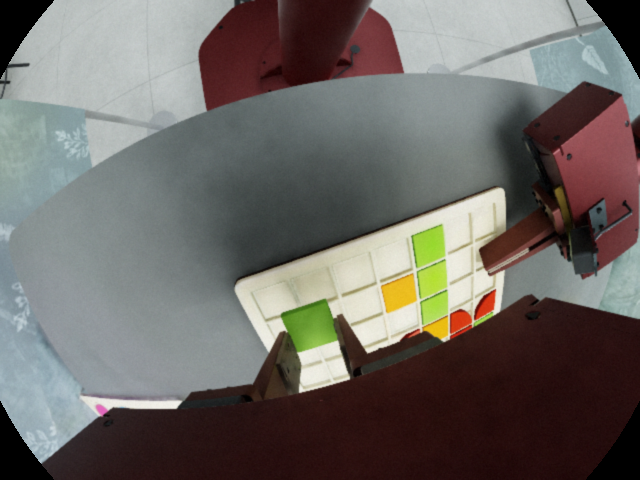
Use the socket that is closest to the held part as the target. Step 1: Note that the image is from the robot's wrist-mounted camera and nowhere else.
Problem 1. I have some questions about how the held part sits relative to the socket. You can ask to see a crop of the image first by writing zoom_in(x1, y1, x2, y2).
zoom_in(240, 250, 380, 390)
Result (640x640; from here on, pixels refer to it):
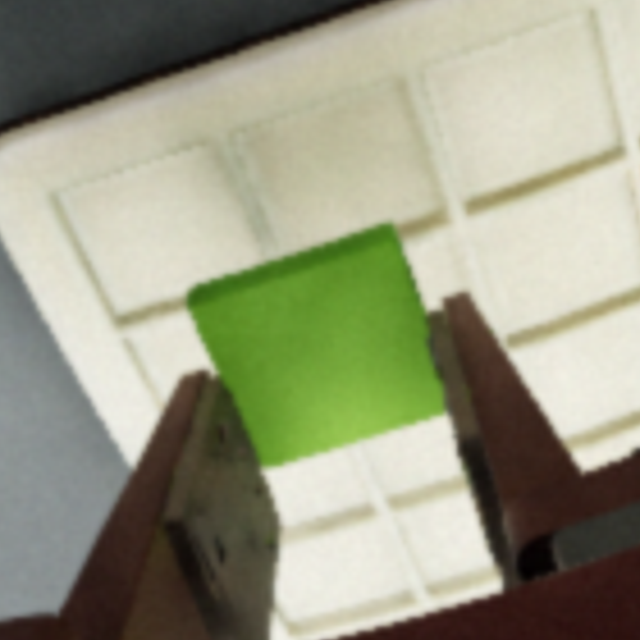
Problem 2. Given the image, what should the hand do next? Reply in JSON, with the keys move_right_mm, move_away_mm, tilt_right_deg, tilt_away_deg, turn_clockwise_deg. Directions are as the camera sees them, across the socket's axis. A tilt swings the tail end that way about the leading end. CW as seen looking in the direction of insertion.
{"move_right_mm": 6.5, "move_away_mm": -2.7, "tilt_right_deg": 1, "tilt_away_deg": 8, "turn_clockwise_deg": 1}
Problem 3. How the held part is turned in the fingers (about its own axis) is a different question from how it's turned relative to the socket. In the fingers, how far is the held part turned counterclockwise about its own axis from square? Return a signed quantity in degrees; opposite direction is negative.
2
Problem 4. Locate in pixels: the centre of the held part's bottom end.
[325, 343]
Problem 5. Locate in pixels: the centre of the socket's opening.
[344, 179]
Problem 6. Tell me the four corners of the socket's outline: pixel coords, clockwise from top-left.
[228, 132], [406, 74], [453, 223], [287, 276]
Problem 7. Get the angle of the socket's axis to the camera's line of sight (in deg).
30
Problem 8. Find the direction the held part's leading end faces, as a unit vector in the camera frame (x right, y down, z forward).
[-0.08, -0.18, 0.98]
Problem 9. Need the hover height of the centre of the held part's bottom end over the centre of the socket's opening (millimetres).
34.6
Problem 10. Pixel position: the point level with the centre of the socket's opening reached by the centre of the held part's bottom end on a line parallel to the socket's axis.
[304, 203]
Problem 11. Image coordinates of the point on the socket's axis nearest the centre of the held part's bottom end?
[374, 316]
